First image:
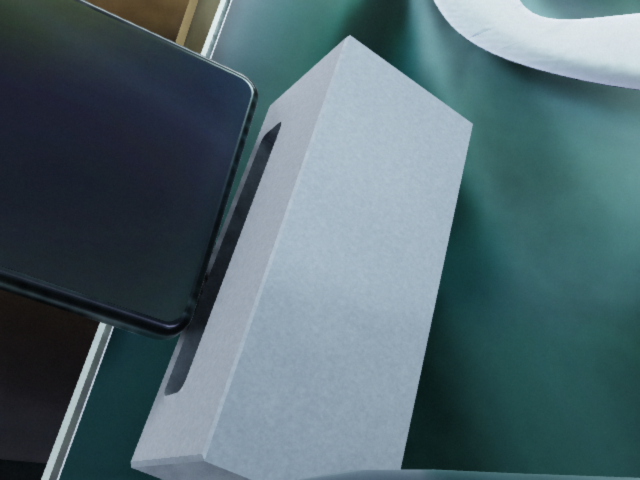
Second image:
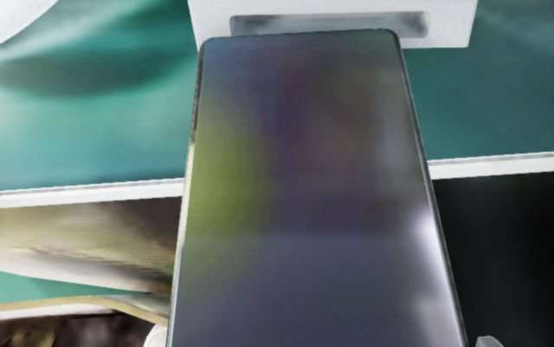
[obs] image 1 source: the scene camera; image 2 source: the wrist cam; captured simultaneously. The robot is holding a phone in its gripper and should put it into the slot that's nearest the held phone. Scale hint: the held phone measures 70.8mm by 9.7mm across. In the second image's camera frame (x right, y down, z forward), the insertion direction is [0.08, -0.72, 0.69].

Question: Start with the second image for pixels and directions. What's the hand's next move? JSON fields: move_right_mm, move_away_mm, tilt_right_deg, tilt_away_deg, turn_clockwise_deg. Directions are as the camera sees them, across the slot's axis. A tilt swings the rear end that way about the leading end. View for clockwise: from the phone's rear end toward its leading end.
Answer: {"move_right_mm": 10.6, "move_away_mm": -4.1, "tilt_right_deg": -5, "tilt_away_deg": -7, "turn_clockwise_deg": -1}

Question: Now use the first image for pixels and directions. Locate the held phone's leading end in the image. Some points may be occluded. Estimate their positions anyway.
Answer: [223, 206]

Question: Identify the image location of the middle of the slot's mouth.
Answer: [227, 247]

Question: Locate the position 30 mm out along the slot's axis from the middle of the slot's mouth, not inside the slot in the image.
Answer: [108, 183]

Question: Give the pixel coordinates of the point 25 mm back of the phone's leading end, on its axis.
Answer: [123, 166]

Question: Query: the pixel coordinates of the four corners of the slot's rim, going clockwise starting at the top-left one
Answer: [262, 136], [283, 118], [181, 391], [162, 397]

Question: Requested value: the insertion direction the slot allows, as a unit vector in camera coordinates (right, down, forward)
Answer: [0.80, 0.46, 0.38]

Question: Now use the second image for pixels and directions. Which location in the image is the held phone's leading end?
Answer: [298, 40]

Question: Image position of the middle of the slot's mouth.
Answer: [328, 26]

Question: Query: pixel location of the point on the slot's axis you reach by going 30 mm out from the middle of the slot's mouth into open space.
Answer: [327, 76]

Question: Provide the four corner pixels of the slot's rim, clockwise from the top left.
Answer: [228, 15], [432, 10], [428, 37], [232, 41]

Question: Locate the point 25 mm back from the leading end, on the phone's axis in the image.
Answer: [300, 89]

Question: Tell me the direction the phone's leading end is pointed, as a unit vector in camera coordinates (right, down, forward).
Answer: [-0.01, -0.80, 0.59]

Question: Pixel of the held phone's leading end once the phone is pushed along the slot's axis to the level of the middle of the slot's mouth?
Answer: [298, 35]

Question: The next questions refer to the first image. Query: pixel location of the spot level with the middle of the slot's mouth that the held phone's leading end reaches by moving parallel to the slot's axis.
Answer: [235, 213]

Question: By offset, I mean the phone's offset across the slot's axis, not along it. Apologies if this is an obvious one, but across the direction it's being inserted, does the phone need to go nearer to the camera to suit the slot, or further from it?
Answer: nearer

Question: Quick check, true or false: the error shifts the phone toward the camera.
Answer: False
